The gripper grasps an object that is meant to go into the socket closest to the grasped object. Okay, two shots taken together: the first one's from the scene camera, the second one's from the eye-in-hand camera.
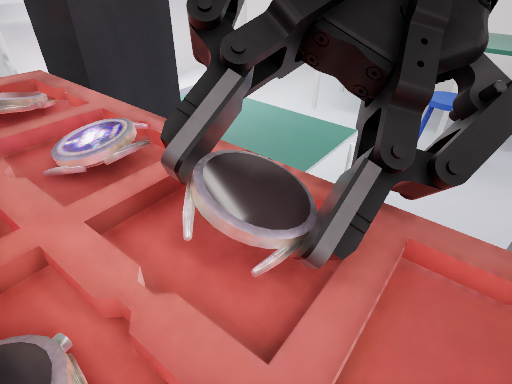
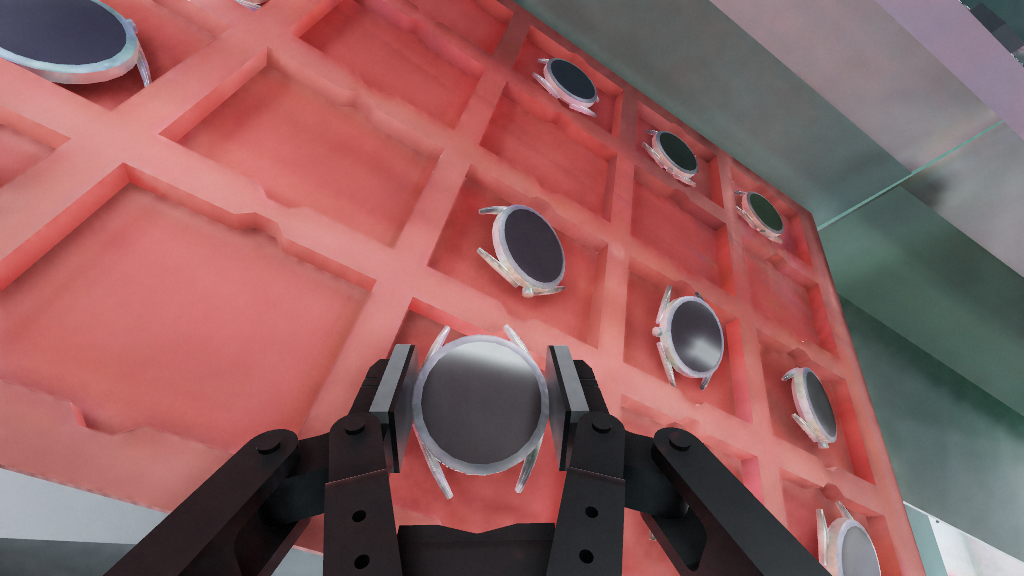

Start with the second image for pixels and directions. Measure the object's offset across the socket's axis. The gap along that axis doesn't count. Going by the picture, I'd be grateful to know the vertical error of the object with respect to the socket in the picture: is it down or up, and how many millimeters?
Up, 7 mm
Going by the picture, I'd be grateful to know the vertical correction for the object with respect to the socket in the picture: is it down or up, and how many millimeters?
Down, 7 mm
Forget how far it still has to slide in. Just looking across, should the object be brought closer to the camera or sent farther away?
farther away
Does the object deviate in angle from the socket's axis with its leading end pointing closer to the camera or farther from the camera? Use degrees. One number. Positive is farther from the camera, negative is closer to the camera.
19
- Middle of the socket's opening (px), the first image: (228, 222)
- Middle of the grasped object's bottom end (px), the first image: (248, 208)
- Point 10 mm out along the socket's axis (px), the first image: (228, 202)
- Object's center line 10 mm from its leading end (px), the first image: (258, 187)
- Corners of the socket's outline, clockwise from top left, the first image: (71, 227), (215, 151), (374, 217), (257, 380)
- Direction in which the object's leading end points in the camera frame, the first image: [-0.36, 0.74, 0.58]
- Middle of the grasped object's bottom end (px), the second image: (479, 405)
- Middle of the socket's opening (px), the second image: (490, 422)
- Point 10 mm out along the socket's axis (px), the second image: (501, 416)
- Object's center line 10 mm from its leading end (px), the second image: (482, 399)
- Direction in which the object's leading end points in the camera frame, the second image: [-0.15, 0.42, 0.89]
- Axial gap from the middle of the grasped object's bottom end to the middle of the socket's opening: 12 mm
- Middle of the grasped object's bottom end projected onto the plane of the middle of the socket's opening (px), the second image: (466, 413)
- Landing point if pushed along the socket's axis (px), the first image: (248, 232)
